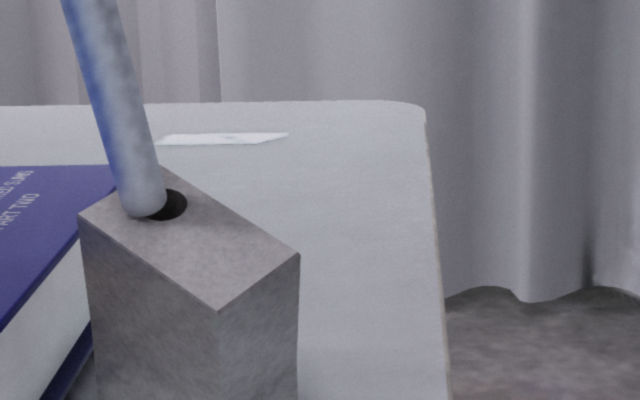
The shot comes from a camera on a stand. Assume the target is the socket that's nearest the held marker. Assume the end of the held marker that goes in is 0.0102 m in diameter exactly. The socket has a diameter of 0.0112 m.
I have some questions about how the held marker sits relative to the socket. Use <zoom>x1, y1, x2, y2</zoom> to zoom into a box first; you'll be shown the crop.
<zoom>50, 50, 230, 230</zoom>
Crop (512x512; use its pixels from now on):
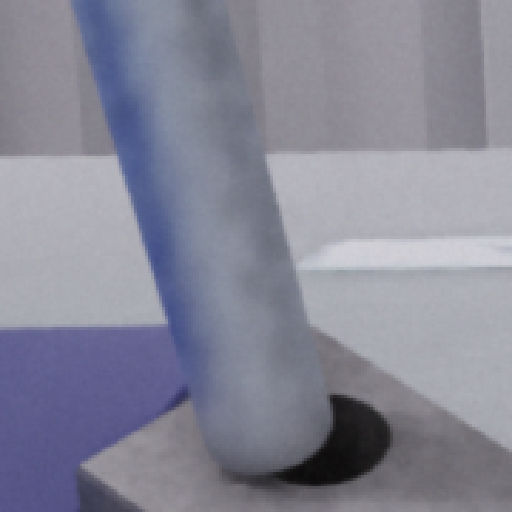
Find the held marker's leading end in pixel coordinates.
(270, 435)
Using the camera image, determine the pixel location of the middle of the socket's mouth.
(319, 439)
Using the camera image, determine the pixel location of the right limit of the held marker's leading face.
(335, 423)
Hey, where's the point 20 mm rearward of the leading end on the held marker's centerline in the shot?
(214, 235)
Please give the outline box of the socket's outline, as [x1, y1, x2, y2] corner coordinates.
[248, 394, 391, 486]
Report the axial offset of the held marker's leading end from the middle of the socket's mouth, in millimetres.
1.2
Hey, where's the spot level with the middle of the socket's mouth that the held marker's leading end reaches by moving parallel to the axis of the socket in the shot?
(271, 446)
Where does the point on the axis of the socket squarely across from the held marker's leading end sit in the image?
(319, 428)
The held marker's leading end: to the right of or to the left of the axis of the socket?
left
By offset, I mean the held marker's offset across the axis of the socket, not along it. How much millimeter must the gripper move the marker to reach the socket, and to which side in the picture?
3.8 mm to the right
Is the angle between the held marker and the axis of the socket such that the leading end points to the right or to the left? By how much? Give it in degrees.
8° right
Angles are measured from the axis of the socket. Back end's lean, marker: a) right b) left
b
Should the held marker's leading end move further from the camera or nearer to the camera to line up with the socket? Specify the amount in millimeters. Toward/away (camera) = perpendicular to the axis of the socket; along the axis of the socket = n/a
0.5 mm further
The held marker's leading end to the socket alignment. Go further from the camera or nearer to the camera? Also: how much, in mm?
0.5 mm further
